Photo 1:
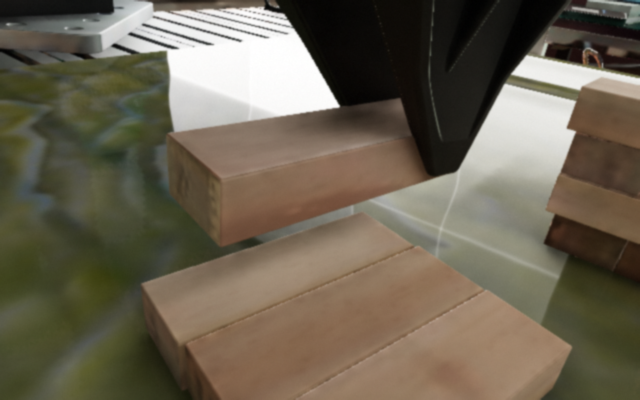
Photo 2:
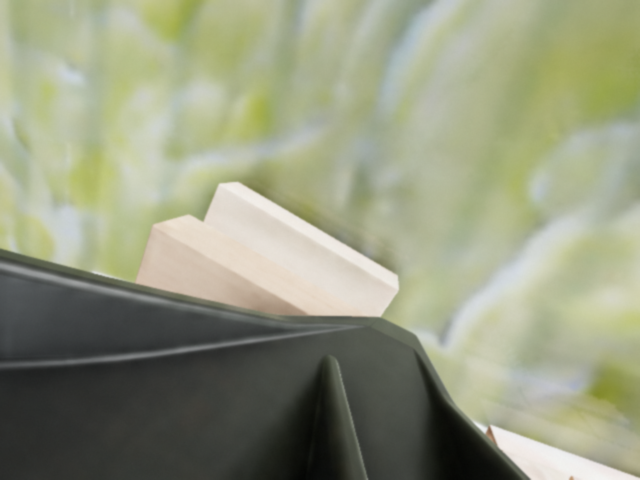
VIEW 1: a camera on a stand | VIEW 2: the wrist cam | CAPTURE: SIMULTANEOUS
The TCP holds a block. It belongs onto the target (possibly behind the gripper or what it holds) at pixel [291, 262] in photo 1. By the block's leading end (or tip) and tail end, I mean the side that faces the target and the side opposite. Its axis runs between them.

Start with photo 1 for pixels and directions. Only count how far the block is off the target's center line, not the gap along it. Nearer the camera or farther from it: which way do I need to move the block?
Nearer the camera.
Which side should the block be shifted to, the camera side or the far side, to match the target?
The camera side, 2.5 mm.
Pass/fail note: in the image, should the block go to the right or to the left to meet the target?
To the left
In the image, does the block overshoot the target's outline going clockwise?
No.
